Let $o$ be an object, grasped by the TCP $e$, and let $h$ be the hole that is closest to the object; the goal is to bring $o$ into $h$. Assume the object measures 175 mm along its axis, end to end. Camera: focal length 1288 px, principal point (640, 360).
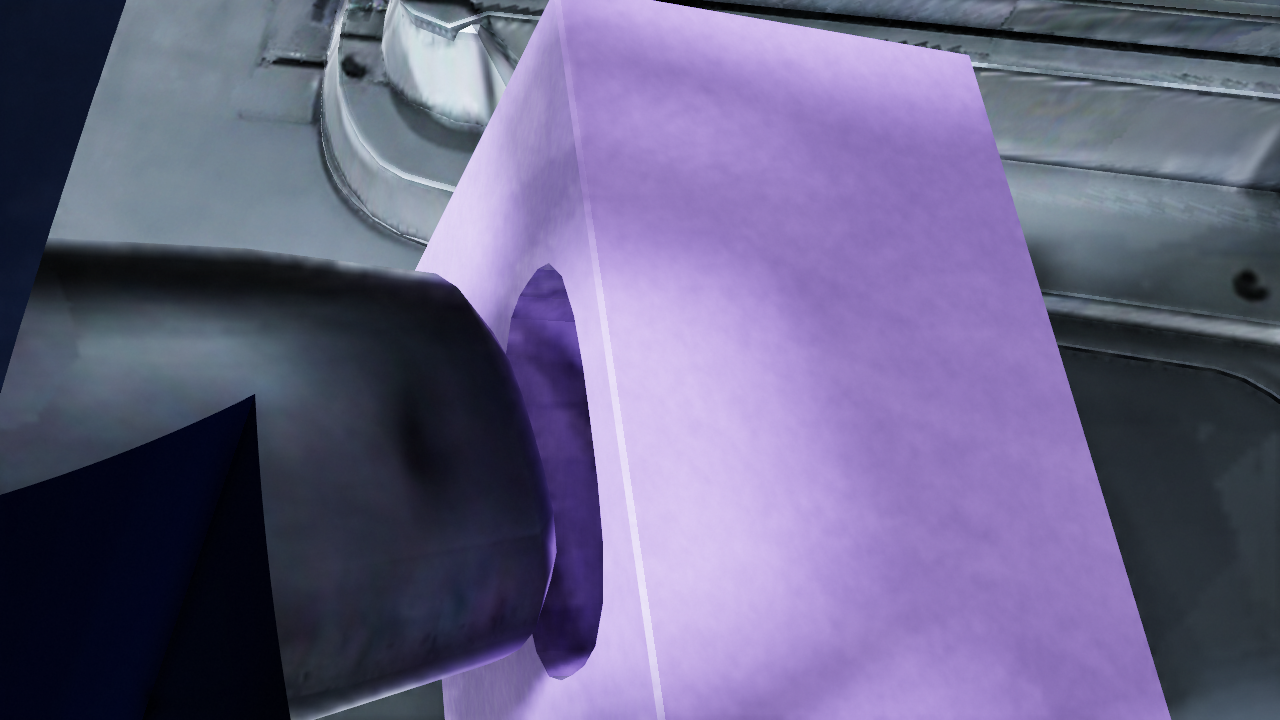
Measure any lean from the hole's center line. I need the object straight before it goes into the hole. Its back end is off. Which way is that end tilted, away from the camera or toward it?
Toward the camera.
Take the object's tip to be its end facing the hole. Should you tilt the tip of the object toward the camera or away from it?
toward
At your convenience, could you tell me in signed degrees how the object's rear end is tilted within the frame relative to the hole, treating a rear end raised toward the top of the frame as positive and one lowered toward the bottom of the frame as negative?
-4°
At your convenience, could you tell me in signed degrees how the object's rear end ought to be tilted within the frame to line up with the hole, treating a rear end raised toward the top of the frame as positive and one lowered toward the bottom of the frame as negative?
+4°
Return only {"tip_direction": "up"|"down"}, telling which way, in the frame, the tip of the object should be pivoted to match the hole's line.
{"tip_direction": "down"}
